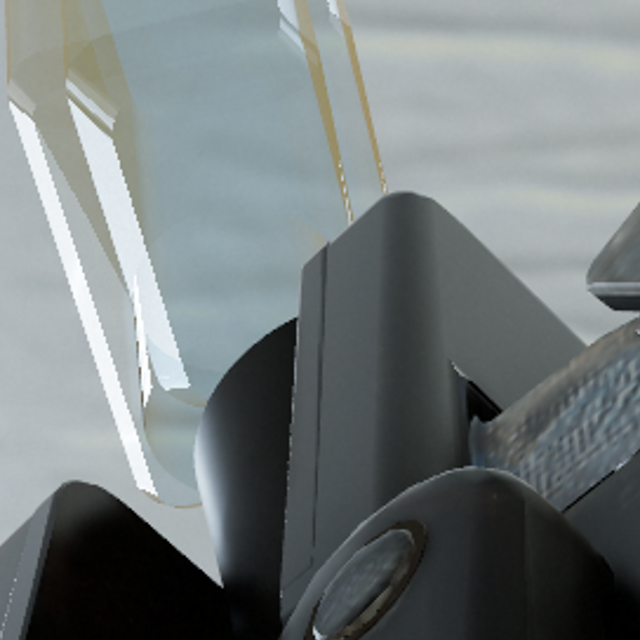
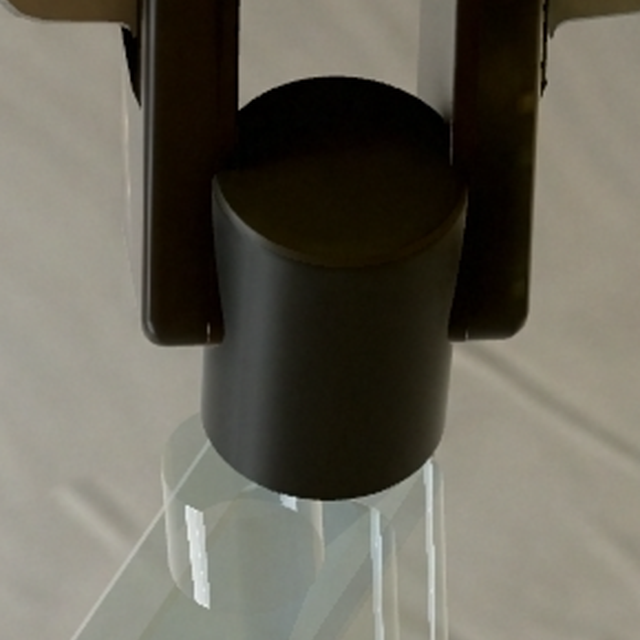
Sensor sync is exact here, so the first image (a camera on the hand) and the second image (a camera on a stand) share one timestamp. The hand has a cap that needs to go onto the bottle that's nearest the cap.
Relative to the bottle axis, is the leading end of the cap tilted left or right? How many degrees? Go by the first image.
5 deg left
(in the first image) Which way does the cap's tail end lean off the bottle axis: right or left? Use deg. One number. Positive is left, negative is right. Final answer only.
-5
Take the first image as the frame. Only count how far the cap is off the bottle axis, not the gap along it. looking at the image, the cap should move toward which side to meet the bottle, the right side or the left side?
the left side
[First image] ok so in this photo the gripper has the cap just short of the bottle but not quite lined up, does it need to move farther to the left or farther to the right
farther to the left
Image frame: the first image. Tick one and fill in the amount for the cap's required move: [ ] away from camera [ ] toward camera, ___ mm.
Away from camera, 2.9 mm
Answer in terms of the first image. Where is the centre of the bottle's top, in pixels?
(254, 415)
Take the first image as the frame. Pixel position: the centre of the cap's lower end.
(371, 438)
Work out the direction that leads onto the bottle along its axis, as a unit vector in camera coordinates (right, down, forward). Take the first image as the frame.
[-0.09, -0.55, 0.83]
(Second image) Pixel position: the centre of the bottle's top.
(239, 459)
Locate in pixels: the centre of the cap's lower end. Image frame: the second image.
(323, 406)
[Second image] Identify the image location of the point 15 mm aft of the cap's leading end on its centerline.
(332, 277)
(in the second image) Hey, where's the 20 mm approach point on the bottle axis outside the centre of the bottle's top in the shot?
(227, 283)
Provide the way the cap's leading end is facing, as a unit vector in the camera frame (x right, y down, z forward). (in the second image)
[0.02, 0.65, 0.76]
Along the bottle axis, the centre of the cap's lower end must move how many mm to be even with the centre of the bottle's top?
6.7 mm
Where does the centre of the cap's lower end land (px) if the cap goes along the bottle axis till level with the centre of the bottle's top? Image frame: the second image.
(326, 464)
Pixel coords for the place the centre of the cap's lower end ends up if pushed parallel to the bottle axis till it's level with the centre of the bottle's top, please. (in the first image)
(356, 358)
